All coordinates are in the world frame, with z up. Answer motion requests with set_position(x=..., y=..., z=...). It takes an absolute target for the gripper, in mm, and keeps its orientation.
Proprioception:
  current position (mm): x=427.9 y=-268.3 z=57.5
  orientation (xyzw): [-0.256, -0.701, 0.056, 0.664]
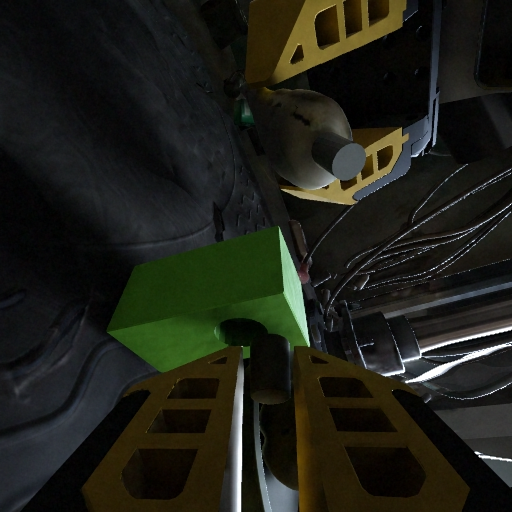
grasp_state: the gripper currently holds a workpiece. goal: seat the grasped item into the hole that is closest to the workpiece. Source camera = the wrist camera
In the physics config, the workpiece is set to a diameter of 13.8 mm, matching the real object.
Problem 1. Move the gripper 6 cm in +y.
set_position(x=427.9, y=-208.3, z=57.5)
